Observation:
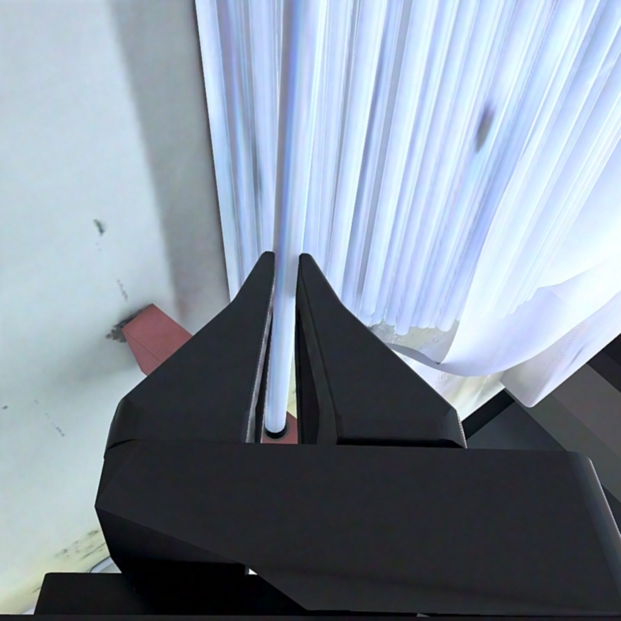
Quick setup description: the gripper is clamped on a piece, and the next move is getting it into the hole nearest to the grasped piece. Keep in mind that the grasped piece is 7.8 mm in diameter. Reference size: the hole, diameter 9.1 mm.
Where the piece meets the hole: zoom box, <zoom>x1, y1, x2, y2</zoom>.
<zoom>230, 370, 330, 470</zoom>
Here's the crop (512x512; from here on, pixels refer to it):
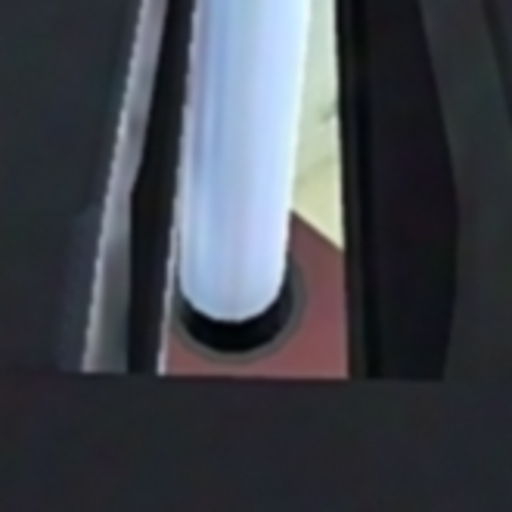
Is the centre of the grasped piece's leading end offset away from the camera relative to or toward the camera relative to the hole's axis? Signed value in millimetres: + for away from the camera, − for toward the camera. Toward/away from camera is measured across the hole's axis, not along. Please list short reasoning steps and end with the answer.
Leading end at (230, 276), hole at (234, 296)
Gap along the axis ≈ 3.4 mm
Pushed straight in, it lands at (232, 294)
Its miss has a component of 2.3 px away from the camera
Scale that way ≈ 12.42 px/mm
Offset = 2.3 / 12.42 = 0.2 mm
=> +0.2
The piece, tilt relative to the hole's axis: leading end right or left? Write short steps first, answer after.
Leading end at (230, 276)
30 mm back along its center line: (246, 57)
If it were straight, that would be at (211, 92)
The difference has a component of 37.7 px right
At about 15.1 px/mm, that's 37.7 / 15.1 = 2.5 mm
Its rear end leans asin(2.5 / 30) = 5° that way, so its leading end points left
=> Left
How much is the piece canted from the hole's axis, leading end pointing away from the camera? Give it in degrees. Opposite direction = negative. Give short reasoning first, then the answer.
If it were straight, the piece would be seen about 24° from end-on
It's seen about 29° from end-on
Its rear end leans 29 - 24 = 5° away from the camera, so its leading end points toward the camera
=> -5
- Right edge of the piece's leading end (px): (282, 272)
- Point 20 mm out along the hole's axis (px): (223, 181)
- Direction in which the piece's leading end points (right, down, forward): [-0.08, 0.64, 0.77]
